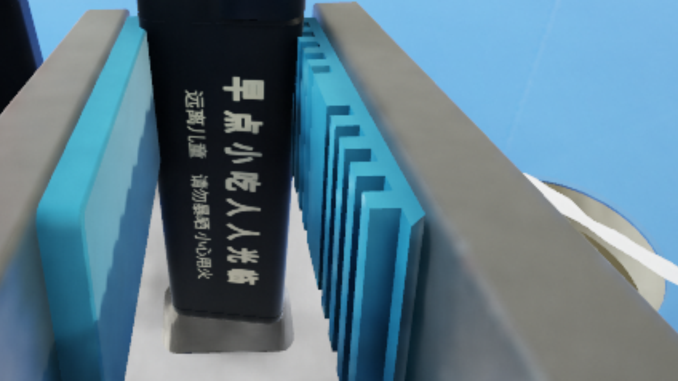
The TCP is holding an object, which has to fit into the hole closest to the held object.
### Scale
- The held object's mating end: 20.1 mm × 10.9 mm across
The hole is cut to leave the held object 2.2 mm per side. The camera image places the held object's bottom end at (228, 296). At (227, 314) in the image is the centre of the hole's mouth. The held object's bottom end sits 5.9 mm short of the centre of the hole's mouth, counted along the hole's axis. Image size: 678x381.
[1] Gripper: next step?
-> Twist the object 7° counterclockwise, as seen from its back end. Then guide it straight in.

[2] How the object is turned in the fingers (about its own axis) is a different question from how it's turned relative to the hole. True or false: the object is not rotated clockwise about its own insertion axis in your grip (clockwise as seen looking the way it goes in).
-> False

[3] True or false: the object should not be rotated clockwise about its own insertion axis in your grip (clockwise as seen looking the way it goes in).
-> True

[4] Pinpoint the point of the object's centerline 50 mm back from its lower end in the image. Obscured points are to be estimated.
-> (223, 78)

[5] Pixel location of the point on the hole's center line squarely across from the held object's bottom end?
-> (226, 296)

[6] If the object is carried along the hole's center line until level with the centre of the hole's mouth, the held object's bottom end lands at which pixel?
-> (229, 314)
